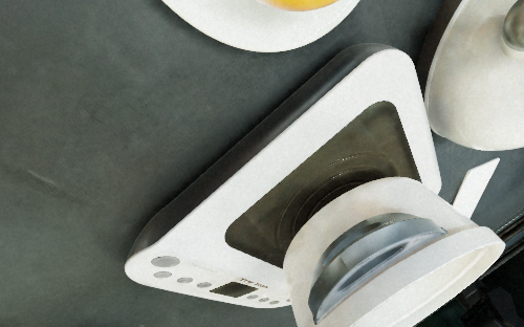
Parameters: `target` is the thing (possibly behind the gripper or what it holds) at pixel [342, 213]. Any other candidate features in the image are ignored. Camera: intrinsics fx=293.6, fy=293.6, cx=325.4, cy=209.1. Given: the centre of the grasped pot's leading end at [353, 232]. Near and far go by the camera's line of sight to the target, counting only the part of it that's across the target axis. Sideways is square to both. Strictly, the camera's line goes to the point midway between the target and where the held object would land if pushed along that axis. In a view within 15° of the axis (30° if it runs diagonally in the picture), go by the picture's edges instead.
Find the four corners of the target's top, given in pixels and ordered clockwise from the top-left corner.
[154, 248], [408, 26], [446, 193], [312, 299]
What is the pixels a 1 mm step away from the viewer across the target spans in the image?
0.8
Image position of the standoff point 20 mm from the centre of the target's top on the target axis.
[359, 235]
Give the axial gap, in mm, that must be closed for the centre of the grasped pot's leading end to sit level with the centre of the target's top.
13 mm
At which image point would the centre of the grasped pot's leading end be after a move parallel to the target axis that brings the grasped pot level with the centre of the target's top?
[343, 218]
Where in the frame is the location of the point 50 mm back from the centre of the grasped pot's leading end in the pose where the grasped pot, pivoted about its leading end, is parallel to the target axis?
[402, 297]
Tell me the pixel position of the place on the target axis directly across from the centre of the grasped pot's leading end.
[353, 226]
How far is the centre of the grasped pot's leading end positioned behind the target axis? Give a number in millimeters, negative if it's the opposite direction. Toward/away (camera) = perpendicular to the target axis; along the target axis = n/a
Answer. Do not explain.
6
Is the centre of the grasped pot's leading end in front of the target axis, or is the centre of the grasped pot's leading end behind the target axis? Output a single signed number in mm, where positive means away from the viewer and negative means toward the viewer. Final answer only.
6
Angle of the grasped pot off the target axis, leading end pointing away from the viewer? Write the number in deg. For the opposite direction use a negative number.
-3.2
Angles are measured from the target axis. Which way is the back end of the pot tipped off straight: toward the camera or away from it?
The back end is tipped away from the camera.
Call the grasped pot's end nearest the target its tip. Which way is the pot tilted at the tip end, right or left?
Right
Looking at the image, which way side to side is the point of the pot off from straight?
Right
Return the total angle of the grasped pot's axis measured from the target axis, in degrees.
4.0 deg
